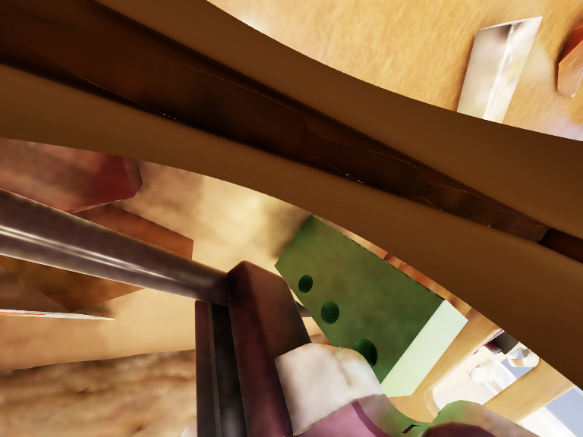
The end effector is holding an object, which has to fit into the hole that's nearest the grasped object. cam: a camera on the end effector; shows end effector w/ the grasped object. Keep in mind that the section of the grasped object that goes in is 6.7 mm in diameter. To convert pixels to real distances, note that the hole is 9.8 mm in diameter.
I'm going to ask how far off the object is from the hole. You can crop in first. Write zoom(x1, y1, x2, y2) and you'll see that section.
zoom(270, 260, 370, 360)
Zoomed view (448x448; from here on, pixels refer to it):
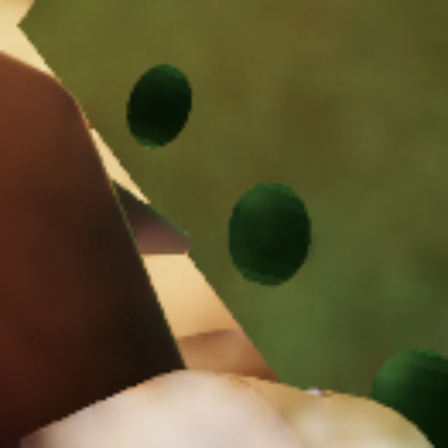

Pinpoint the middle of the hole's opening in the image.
[267, 233]

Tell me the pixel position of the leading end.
[183, 243]

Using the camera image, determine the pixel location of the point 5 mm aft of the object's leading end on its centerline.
[155, 234]

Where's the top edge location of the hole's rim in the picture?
[279, 182]

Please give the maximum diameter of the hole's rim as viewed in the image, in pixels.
106

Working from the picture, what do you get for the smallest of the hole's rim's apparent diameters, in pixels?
83

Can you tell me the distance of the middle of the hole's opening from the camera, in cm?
10.8 cm

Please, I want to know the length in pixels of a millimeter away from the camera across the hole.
8.5

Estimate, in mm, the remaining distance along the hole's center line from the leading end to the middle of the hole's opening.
9 mm

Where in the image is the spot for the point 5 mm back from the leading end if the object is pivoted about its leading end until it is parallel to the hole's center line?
[150, 232]

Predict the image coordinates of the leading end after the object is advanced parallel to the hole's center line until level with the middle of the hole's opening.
[238, 260]

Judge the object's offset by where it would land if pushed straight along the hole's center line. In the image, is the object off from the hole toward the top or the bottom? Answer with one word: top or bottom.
bottom

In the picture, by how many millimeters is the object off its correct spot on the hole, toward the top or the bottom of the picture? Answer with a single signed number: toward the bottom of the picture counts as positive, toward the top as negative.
+3 mm

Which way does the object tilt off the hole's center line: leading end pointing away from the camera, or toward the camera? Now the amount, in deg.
7° away

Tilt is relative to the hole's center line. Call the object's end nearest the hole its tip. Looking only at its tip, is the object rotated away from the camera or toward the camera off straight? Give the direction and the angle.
Away from the camera, 7°

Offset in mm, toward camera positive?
-3 mm

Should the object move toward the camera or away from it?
toward

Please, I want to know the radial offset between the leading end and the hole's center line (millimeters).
4
